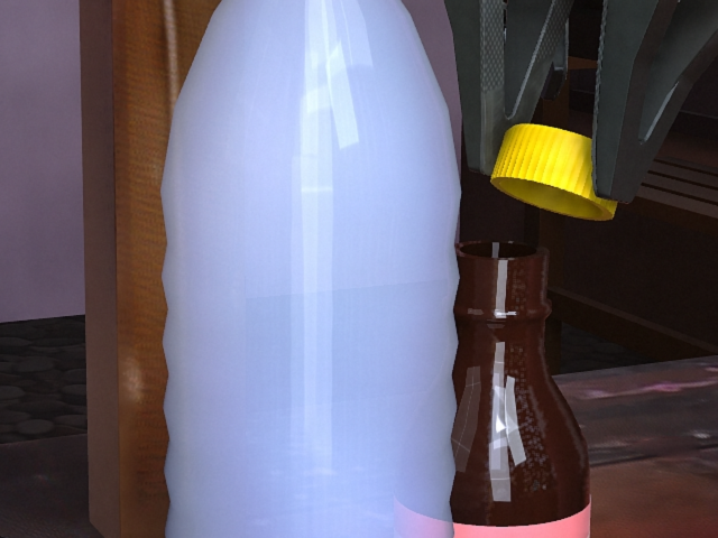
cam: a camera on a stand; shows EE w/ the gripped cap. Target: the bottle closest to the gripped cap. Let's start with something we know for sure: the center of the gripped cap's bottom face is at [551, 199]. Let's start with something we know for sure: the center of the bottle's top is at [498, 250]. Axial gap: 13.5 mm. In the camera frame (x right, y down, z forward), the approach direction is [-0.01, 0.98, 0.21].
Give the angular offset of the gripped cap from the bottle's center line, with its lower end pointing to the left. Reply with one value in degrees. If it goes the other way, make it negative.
+15
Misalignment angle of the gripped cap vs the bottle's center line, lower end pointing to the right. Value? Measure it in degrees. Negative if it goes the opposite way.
-15
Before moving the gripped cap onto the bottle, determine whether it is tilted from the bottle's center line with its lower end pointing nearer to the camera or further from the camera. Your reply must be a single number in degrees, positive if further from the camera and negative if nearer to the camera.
-21
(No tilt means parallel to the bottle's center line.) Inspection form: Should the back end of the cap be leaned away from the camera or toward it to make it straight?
The back end should be leaned 21° toward the camera.
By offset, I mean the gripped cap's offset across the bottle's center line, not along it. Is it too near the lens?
Yes
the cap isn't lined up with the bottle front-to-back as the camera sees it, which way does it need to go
back, away from the camera
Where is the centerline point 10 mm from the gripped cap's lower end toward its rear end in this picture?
[563, 160]
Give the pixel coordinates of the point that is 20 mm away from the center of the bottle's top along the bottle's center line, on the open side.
[500, 169]
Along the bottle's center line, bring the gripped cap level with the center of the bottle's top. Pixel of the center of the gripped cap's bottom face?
[549, 253]
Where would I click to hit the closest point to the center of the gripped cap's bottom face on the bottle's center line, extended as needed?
[499, 196]
